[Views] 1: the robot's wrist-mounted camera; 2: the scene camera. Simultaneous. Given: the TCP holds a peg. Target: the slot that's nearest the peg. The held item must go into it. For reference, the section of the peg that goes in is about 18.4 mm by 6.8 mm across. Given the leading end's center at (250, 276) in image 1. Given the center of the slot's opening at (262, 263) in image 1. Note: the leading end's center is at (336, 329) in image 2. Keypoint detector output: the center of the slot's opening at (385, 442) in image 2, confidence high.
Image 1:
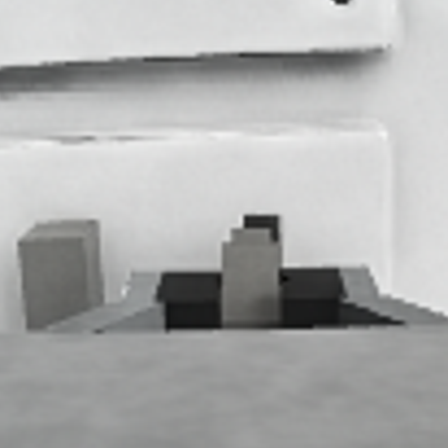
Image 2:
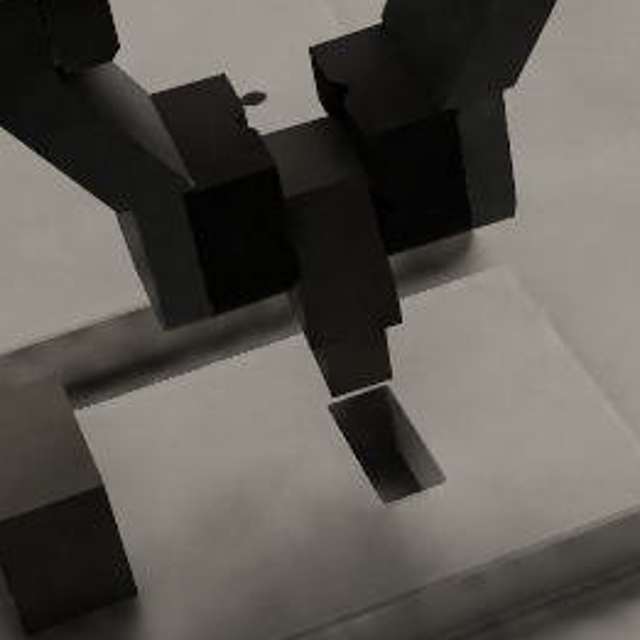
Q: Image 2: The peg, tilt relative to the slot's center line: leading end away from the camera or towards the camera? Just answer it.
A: away
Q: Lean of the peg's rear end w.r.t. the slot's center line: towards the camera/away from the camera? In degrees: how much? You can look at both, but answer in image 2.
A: towards, 10°
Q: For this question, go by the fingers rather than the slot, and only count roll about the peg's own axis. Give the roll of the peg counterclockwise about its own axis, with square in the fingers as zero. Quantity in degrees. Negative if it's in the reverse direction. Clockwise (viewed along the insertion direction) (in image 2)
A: -2
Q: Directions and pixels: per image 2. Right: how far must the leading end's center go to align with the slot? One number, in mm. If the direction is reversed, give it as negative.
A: +3
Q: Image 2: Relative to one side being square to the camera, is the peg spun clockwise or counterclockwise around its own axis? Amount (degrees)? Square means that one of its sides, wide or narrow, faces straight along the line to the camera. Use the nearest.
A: counterclockwise, 11°
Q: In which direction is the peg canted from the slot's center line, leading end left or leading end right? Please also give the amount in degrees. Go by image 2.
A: left, 2°
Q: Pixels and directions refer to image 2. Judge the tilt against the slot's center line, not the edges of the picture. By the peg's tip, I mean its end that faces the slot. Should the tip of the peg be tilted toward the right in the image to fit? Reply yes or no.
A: yes
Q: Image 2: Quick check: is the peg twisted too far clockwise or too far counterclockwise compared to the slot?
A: clockwise
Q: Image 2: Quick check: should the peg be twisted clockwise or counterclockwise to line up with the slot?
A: counterclockwise
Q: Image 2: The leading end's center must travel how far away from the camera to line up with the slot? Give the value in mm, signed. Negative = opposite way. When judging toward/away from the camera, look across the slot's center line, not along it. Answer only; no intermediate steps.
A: -1
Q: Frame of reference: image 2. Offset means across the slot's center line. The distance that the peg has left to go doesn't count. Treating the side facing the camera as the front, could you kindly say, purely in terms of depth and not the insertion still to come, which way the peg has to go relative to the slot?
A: Toward the front
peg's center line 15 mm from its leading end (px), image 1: (251, 316)
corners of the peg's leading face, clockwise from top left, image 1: (231, 228), (270, 228), (269, 322), (231, 322)
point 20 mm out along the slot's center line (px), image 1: (265, 292)
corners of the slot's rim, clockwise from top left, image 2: (325, 405), (386, 383), (447, 481), (383, 504)
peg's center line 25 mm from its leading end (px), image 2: (307, 160)
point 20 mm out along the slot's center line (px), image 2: (356, 300)
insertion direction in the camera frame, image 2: [0.12, 0.77, 0.63]
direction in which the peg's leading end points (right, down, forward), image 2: [0.06, 0.66, 0.75]
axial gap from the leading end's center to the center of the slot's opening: 16 mm
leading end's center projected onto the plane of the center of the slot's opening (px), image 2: (359, 440)
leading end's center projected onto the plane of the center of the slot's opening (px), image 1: (250, 255)
